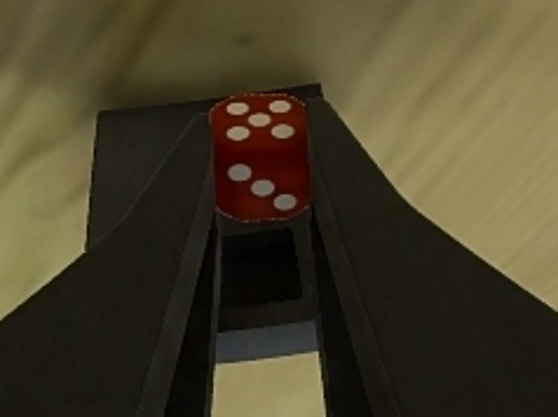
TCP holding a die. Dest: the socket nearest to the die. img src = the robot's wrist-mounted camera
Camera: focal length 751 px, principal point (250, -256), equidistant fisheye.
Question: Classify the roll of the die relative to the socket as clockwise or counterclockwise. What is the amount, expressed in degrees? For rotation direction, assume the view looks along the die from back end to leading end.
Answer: 3° clockwise
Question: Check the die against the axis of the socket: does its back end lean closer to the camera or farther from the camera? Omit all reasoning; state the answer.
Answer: farther
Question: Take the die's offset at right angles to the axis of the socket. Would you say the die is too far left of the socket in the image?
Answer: No
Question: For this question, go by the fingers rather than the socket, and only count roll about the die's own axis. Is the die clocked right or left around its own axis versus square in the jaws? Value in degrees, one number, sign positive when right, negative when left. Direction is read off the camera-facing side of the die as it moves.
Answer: 2
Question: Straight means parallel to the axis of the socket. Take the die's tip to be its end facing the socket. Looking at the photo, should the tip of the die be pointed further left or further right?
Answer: It should be pointed further right.
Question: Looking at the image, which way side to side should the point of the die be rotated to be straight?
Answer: Right
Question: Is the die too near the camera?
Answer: No
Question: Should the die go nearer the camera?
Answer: Yes
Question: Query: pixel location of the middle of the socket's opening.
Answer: (252, 267)
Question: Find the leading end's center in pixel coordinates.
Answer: (261, 191)
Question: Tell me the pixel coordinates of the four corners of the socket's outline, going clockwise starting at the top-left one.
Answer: (204, 238), (291, 227), (304, 297), (209, 310)
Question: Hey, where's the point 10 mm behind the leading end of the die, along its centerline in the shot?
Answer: (260, 140)
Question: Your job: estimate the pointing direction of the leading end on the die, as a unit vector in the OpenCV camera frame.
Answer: [0.03, 0.99, 0.14]
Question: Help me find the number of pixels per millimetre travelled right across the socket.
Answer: 6.3
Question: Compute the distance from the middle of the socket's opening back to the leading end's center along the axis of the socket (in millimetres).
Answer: 17
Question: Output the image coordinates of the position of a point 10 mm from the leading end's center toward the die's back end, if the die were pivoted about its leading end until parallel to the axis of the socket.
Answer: (253, 149)
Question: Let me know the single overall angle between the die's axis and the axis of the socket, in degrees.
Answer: 12
